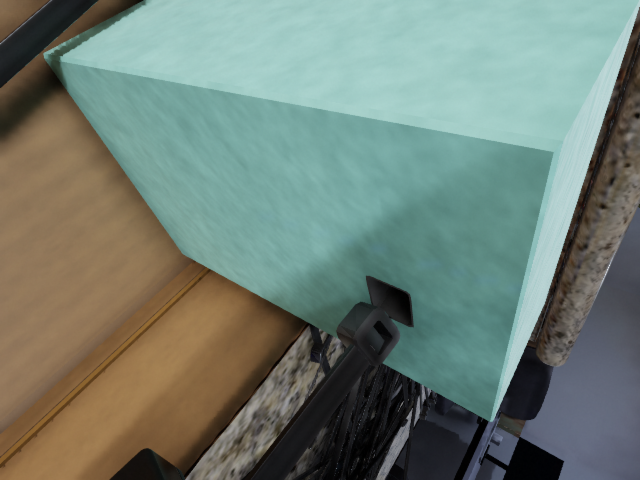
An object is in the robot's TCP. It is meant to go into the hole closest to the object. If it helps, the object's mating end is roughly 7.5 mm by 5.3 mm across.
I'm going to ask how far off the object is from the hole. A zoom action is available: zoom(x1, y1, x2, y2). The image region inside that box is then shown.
zoom(200, 210, 470, 480)
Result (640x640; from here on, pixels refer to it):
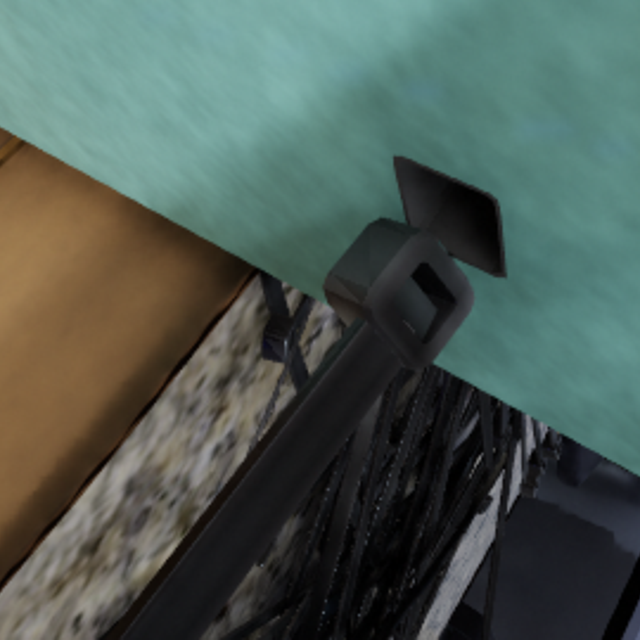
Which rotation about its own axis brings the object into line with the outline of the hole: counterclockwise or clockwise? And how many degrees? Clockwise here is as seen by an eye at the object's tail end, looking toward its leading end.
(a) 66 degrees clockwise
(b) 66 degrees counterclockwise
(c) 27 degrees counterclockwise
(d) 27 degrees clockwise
d
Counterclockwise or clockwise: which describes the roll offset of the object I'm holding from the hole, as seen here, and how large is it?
Counterclockwise, 27°.
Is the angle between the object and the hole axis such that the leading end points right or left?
right
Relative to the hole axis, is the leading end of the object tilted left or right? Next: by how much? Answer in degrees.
right, 3 degrees
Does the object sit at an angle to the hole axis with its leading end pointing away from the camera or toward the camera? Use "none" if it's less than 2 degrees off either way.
toward
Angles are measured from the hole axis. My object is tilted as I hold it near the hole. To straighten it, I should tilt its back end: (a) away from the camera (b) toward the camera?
b
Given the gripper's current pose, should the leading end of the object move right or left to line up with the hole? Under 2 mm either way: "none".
none
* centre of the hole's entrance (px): [450, 218]
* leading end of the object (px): [433, 249]
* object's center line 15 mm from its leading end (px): [289, 438]
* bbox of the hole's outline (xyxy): [395, 156, 503, 277]
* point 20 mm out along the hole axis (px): [275, 479]
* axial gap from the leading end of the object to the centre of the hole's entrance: 2.6 mm
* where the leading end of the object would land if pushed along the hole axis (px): [452, 220]
